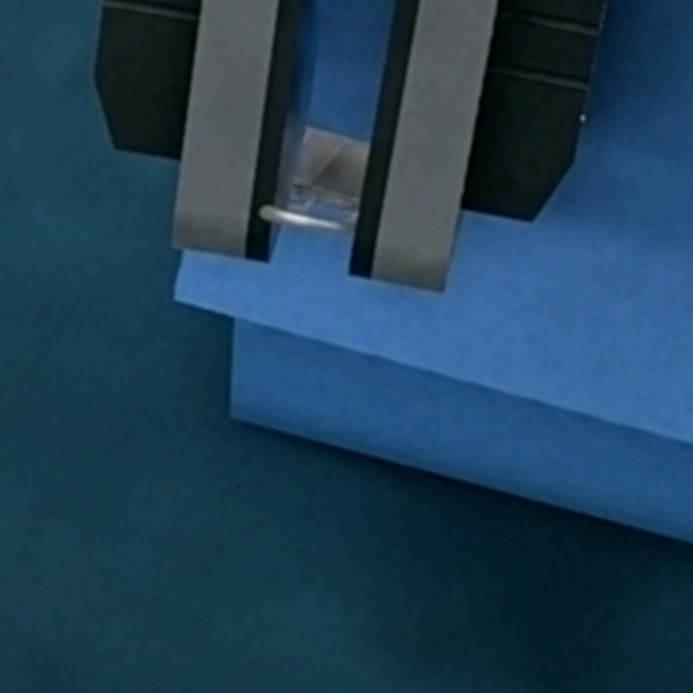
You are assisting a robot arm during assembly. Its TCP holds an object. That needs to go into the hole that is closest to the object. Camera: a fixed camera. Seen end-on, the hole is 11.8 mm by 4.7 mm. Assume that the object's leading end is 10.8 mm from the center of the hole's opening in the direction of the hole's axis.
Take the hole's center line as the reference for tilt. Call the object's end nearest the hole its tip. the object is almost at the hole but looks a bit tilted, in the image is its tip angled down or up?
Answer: its tip is angled down.
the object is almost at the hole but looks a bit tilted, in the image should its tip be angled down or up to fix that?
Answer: its tip should be angled up.
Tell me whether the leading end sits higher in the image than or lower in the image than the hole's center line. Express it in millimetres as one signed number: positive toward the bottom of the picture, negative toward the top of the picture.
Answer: -2
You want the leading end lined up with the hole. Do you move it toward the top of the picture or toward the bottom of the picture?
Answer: down
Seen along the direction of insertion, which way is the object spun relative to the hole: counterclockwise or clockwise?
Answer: It's spun counterclockwise.
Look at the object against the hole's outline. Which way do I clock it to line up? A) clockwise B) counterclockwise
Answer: A
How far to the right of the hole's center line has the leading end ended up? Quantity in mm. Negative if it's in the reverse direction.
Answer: 0
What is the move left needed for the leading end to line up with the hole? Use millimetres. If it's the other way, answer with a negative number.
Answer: 0
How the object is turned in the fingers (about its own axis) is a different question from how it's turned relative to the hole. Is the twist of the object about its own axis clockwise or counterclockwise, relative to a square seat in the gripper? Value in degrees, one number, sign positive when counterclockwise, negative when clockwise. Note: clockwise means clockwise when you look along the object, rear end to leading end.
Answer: -1.3
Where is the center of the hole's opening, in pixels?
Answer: (373, 182)
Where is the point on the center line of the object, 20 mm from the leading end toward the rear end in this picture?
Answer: (320, 214)
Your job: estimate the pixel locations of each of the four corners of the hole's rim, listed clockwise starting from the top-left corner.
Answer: (303, 131), (456, 173), (443, 233), (290, 191)
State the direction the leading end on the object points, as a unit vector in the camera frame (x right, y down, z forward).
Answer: [0.05, -0.02, 1.00]
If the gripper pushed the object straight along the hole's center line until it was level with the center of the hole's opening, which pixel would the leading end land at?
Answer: (371, 159)
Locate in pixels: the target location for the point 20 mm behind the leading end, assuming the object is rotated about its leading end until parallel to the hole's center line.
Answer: (274, 272)
